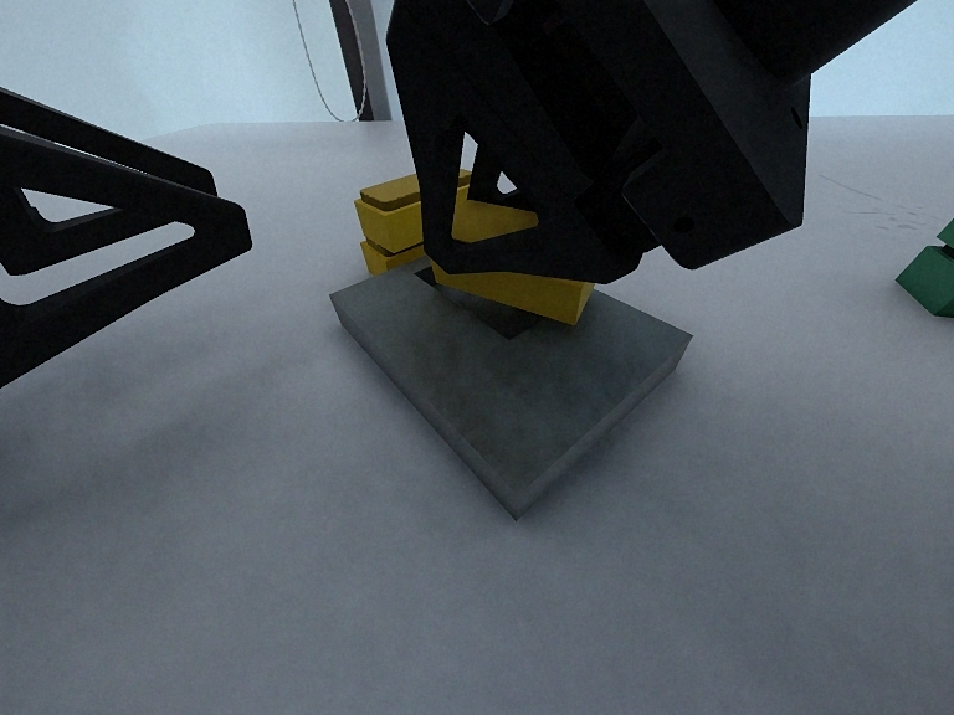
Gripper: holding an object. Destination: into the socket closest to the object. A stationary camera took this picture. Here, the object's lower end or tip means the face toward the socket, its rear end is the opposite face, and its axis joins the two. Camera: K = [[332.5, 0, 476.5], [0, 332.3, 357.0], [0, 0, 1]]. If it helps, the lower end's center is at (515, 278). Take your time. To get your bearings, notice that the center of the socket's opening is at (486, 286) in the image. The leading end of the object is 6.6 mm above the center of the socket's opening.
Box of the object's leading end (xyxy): [435, 241, 600, 325]
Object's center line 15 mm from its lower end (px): (515, 249)
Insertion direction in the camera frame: [0.05, 0.71, 0.70]
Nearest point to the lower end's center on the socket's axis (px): (485, 273)
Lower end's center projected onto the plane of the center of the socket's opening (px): (515, 291)
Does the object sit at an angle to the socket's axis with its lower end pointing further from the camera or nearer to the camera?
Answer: Further
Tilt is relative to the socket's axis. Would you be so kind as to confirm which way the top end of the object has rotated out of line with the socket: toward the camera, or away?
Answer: Toward
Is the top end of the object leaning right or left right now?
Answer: Left
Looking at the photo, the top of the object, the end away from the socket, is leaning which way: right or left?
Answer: left
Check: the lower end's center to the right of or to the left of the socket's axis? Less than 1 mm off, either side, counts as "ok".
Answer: Right
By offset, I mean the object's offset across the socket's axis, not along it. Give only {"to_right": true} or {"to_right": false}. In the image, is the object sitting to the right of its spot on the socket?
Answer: {"to_right": true}
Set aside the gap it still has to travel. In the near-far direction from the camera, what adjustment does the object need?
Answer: Move it farther from the camera.
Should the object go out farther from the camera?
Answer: Yes
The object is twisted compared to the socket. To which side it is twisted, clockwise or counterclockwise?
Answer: Counterclockwise
